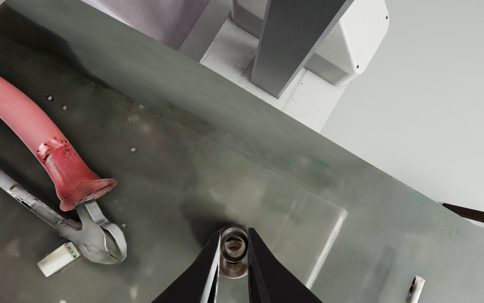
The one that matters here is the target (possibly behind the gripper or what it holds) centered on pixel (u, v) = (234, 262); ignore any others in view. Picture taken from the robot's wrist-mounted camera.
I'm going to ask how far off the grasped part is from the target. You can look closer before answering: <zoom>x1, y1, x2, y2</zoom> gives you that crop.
<zoom>160, 160, 300, 300</zoom>
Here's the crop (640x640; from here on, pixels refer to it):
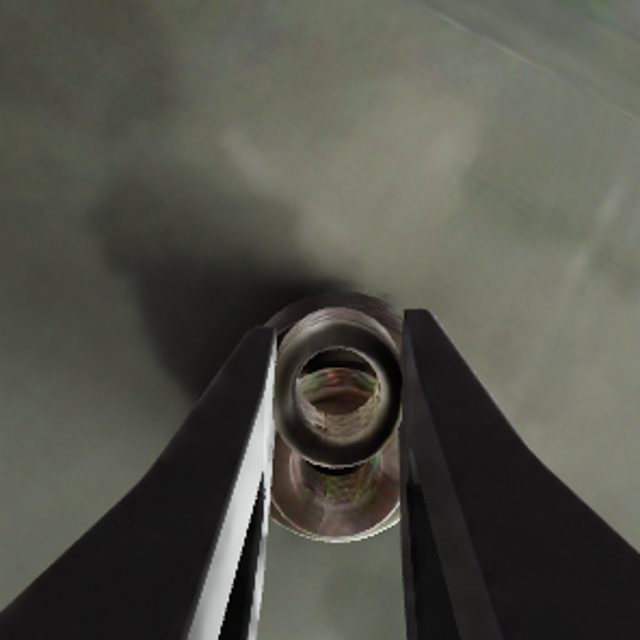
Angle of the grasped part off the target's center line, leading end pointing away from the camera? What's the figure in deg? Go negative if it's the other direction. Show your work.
Leading end at [337, 373]
10 mm back along its center line: [337, 398]
If it were straight, that would be at [337, 411]
The difference has a component of 12.5 px towards the camera
At about 8.91 px/mm, that's 12.5 / 8.91 = 1.4 mm
Its rear end leans asin(1.4 / 10) = 8° that way, so its leading end points away from the camera
Final answer: 8
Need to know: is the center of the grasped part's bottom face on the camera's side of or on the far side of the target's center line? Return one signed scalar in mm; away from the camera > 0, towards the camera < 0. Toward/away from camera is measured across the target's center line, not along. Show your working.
Leading end at [337, 373], target at [337, 467]
Gap along the axis ≈ 2.5 mm
Pushed straight on, it lands at [337, 364]
Its miss has a component of 102.5 px towards the camera
Scale that way ≈ 7.95 px/mm
Offset = 102.5 / 7.95 = 12.9 mm
Final answer: -12.9
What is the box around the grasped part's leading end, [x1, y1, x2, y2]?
[273, 306, 401, 441]
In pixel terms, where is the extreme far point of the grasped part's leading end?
[337, 442]
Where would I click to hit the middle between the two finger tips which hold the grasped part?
[338, 358]
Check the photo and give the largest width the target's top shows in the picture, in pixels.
152
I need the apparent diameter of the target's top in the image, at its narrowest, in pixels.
148
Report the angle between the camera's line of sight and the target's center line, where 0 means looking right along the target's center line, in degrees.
28
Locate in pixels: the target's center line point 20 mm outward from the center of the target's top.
[337, 569]
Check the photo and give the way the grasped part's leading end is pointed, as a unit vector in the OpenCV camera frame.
[-0.04, 0.16, 0.99]
